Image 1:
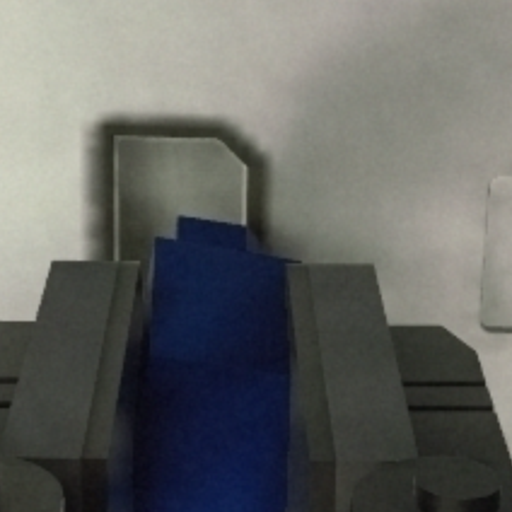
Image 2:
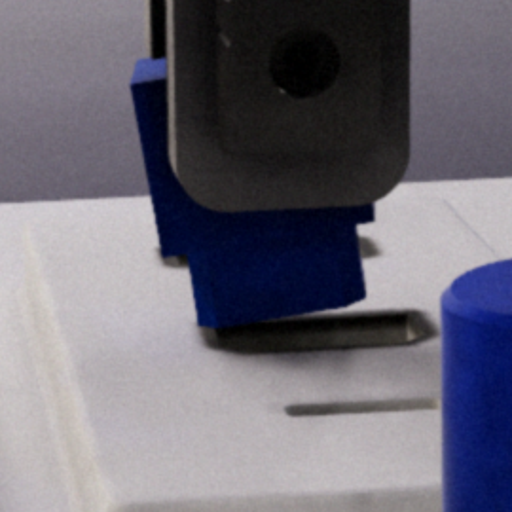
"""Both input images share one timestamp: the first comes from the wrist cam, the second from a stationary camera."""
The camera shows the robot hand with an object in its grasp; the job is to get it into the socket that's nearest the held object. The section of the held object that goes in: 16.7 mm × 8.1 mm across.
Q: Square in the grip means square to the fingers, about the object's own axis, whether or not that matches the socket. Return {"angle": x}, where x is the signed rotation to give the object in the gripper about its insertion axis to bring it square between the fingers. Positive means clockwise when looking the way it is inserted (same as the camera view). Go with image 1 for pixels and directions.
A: {"angle": -9}
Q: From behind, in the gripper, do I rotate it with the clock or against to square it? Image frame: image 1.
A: against
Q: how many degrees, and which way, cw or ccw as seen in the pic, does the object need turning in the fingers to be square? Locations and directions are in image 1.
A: 9° ccw
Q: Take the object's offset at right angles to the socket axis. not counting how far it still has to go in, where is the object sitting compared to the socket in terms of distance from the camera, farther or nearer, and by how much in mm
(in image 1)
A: farther, 4 mm
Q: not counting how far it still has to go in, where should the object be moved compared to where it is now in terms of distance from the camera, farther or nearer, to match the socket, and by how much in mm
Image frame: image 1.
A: nearer, 4 mm
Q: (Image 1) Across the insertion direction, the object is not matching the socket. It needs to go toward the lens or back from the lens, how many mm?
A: Toward the lens, 4 mm.
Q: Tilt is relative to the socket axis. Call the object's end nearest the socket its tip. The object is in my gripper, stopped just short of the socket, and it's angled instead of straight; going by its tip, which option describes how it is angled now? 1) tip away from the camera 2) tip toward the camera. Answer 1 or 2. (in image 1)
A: 2
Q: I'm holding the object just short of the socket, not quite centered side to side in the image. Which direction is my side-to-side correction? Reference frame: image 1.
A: Leftward.
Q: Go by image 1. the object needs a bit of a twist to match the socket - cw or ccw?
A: ccw
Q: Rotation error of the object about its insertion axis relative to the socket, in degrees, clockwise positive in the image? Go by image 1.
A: +9
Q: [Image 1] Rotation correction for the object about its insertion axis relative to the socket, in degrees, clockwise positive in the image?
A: -9
